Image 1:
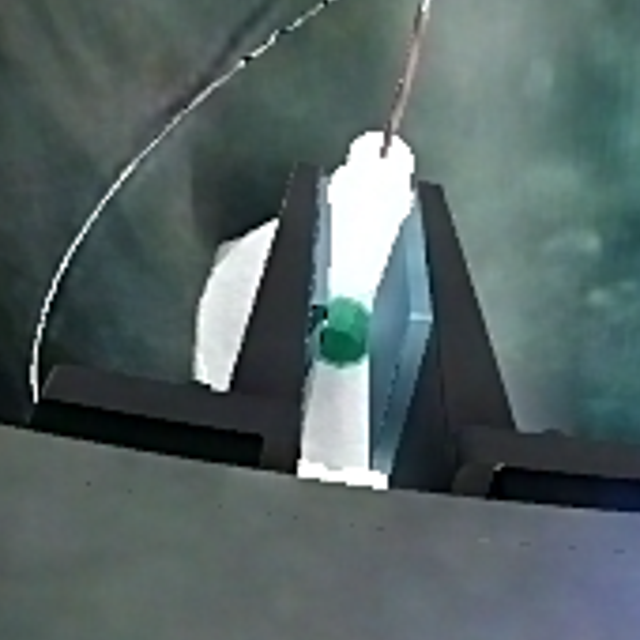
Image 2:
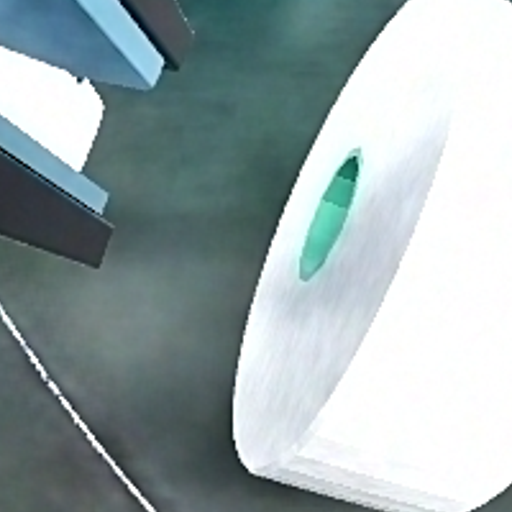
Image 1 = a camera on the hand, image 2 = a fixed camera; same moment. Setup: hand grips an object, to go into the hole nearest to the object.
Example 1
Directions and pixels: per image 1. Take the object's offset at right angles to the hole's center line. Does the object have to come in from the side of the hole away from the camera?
No
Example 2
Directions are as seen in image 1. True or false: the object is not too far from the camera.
True
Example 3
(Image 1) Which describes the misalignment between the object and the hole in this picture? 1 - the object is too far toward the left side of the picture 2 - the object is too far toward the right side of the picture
1
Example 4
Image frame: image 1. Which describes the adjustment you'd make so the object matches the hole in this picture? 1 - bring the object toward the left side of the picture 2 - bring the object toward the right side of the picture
2
